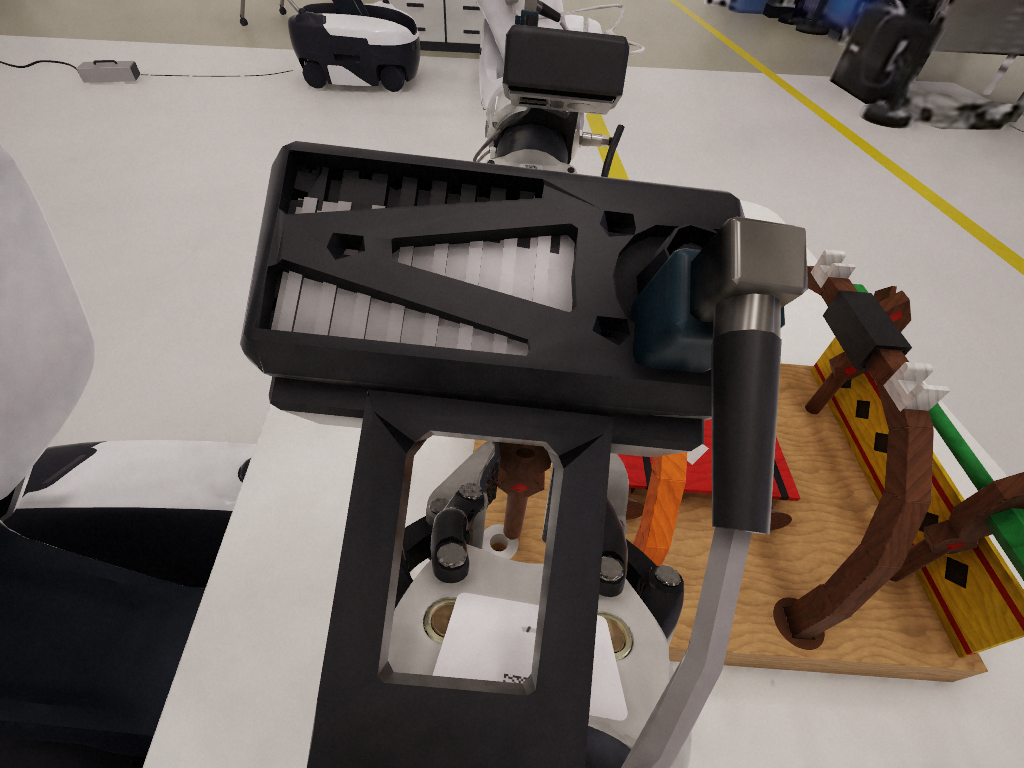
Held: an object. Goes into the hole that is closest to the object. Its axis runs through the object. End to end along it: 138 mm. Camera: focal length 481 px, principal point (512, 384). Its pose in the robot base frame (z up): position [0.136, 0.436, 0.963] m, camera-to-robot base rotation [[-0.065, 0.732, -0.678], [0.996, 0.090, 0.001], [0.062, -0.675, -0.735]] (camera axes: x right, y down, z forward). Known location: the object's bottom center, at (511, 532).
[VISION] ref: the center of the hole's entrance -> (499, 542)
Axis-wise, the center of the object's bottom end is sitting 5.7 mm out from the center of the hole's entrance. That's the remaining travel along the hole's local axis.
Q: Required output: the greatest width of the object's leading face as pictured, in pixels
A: 16
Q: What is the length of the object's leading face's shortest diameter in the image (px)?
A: 15
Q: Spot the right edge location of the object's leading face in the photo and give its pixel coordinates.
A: (519, 533)
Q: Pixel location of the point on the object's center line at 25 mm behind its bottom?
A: (514, 517)
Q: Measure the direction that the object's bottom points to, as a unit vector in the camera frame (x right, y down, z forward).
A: [-0.06, 0.61, 0.79]
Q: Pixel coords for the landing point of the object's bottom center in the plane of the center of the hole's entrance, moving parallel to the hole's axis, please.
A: (511, 537)
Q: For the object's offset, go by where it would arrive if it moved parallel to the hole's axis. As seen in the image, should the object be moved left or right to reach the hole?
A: Left
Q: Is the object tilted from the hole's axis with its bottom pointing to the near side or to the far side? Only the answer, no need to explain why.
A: far side
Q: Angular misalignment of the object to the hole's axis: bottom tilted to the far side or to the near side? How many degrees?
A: 5° to the far side
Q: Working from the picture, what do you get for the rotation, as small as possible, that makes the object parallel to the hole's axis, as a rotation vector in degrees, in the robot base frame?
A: [0, -5, 0]
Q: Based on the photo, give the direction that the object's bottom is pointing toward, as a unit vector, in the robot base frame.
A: [-0.09, 0.00, -1.00]
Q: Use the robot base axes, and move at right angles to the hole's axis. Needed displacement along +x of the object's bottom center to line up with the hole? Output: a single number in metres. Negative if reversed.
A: 0.004
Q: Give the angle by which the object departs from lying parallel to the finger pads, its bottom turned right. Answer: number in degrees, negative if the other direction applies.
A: 1
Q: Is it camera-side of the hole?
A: No.
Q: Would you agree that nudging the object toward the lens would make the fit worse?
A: No
